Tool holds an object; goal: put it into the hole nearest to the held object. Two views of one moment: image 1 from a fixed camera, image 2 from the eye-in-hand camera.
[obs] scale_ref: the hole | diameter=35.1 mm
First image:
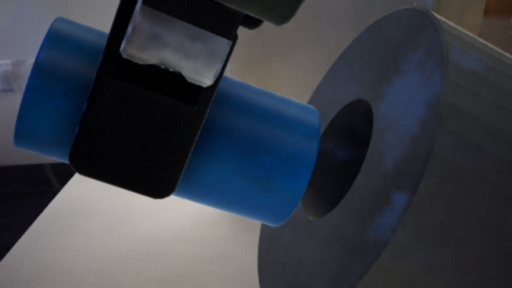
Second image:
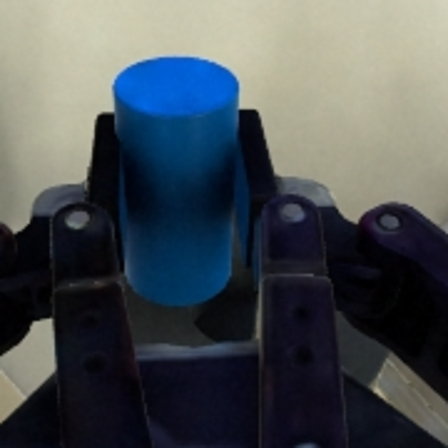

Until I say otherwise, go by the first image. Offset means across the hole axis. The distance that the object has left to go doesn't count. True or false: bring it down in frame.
False
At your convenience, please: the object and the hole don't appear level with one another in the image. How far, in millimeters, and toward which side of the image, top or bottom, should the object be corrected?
Toward the top, 6.1 mm
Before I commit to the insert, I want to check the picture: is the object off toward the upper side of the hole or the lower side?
It's off toward the lower side in the picture.
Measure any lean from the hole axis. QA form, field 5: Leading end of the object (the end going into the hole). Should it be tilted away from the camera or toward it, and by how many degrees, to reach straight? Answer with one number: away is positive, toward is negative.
2°
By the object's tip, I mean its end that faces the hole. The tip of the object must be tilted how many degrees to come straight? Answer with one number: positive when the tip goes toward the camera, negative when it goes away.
-2°
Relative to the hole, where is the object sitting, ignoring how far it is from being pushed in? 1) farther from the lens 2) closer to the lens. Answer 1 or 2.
2
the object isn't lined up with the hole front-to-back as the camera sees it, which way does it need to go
back, away from the camera
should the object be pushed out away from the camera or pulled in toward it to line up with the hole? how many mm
pushed out away from the camera, 19.1 mm
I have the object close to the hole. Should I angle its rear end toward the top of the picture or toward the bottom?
Top
